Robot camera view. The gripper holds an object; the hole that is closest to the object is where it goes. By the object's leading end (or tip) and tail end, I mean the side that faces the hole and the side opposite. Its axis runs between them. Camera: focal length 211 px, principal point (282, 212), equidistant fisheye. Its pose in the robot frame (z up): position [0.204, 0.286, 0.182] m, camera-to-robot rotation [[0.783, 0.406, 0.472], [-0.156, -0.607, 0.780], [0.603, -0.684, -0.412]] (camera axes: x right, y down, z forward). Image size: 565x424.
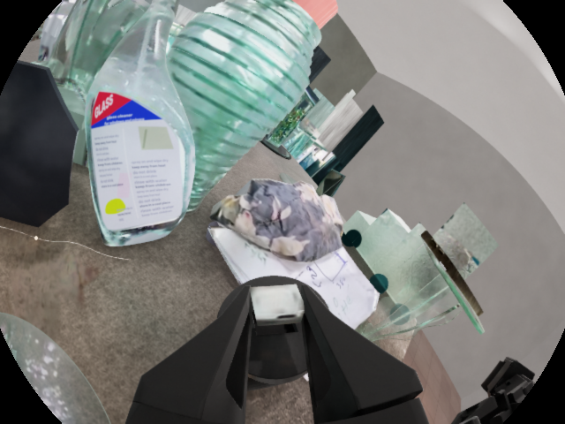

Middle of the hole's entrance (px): (274, 322)
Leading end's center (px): (276, 312)
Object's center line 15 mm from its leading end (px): (277, 300)
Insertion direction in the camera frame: [-0.02, 0.79, 0.61]
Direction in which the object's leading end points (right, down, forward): [-0.03, 0.78, 0.63]
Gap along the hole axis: 21.3 mm
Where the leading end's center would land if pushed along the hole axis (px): (276, 325)
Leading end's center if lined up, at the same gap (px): (274, 308)
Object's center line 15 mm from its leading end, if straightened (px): (276, 300)
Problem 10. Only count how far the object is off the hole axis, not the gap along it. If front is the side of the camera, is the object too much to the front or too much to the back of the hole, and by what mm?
Too much to the front, 2.8 mm.
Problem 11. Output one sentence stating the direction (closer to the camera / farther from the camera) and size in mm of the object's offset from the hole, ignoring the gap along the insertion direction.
The object is 2.8 mm closer to the camera.
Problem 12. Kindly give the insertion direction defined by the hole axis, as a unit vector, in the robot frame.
[0.59, 0.00, -0.81]
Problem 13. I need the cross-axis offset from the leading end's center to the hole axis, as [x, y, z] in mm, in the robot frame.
[-1.0, 2.9, -0.7]
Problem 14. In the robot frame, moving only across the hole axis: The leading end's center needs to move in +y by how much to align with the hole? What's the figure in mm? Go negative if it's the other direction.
2.9
